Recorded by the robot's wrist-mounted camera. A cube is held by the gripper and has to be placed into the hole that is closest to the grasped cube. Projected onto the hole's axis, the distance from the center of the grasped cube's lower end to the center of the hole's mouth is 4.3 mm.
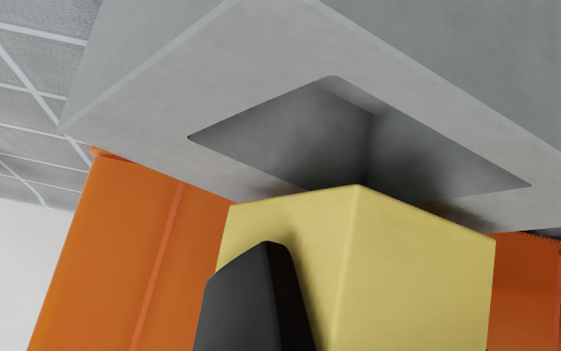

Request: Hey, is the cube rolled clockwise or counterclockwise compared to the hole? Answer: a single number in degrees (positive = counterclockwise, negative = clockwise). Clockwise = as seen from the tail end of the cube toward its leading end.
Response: -3

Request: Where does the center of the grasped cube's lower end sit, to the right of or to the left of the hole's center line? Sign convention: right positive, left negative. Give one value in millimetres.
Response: +3.7

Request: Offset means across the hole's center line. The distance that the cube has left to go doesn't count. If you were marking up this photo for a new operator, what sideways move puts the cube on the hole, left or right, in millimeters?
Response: Left, 3.7 mm

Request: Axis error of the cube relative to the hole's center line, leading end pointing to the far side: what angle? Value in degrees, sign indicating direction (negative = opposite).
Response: -3

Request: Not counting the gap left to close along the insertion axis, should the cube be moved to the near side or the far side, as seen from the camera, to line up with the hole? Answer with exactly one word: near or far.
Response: near

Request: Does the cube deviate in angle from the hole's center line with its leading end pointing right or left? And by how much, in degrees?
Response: 3° left

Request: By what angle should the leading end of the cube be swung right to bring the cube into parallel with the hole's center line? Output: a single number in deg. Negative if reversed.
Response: +3
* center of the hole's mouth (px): [347, 160]
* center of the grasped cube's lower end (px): [357, 220]
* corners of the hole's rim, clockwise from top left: [183, 137], [330, 71], [534, 186], [356, 212]
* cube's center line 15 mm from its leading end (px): [345, 302]
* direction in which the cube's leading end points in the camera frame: [0.17, -0.95, 0.27]
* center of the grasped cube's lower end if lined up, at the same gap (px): [341, 185]
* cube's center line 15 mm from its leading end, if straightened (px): [342, 301]
